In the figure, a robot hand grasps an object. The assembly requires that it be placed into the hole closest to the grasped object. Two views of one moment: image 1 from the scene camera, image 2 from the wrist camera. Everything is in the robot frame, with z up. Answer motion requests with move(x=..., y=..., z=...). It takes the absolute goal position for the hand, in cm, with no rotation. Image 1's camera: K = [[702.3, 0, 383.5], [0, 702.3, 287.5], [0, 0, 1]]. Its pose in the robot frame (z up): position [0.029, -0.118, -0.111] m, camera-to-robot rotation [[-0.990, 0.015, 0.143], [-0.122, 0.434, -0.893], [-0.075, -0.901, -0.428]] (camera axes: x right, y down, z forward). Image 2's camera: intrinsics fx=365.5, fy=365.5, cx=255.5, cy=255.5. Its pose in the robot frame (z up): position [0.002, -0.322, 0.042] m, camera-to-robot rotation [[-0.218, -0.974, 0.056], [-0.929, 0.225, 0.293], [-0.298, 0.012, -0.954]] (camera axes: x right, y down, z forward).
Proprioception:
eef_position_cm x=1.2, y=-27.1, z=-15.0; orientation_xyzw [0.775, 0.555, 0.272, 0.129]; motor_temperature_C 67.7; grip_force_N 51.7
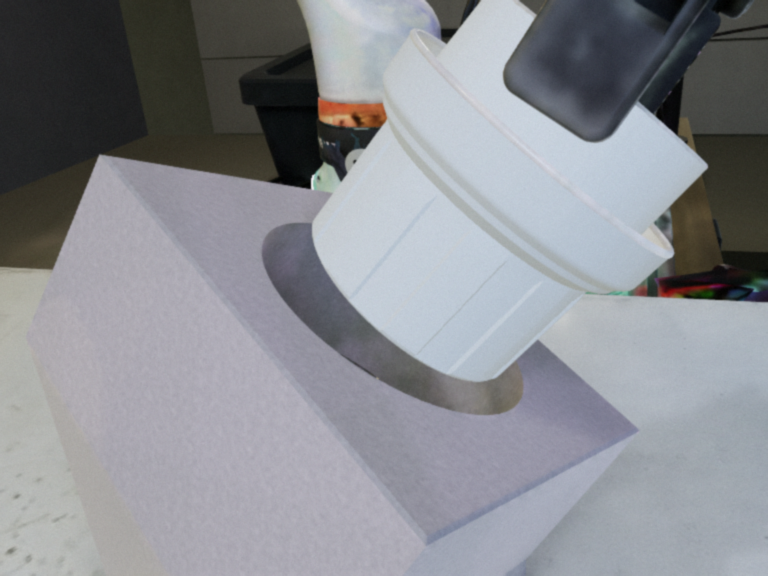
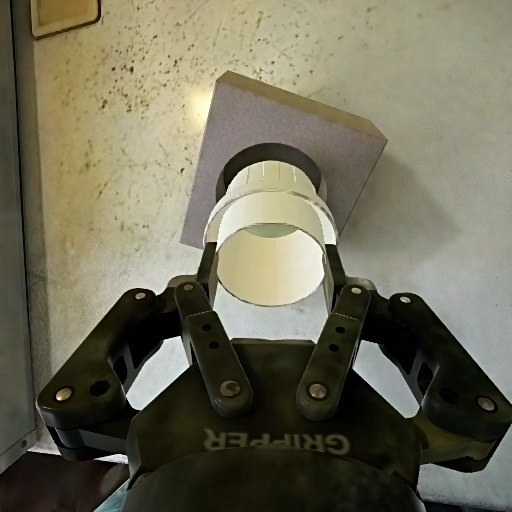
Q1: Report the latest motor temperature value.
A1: 67.7 C

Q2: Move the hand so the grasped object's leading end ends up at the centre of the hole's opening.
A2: move(x=1.5, y=-27.0, z=-15.4)
